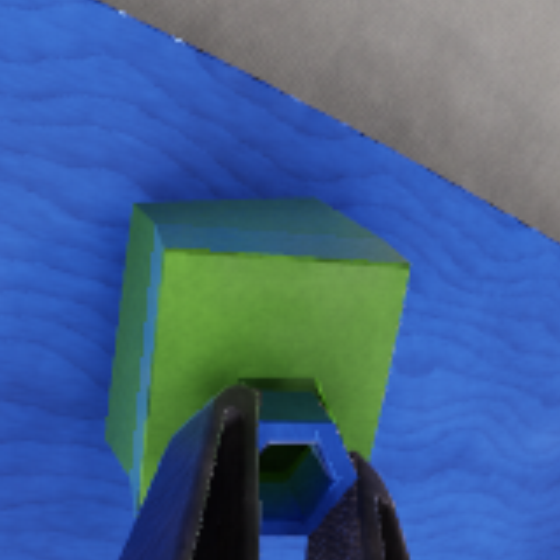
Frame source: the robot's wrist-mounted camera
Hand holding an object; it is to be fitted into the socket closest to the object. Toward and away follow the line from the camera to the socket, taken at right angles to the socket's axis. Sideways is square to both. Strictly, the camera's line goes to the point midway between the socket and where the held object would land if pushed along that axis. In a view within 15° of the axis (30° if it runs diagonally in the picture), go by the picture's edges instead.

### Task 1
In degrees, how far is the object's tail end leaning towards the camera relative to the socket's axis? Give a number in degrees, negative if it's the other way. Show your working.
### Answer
Leading end at (269, 446)
10 mm back along its center line: (284, 475)
If it were straight, that would be at (283, 479)
The difference has a component of 3.2 px closer to the camera
At about 5.3 px/mm, that's 3.2 / 5.3 = 0.6 mm
Its tail end leans asin(0.6 / 10) = 3° that way, so its leading end points farther from the camera
=> +3
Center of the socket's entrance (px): (270, 438)
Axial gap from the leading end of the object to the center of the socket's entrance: 2.1 mm
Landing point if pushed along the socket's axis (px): (266, 440)
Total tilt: 4°
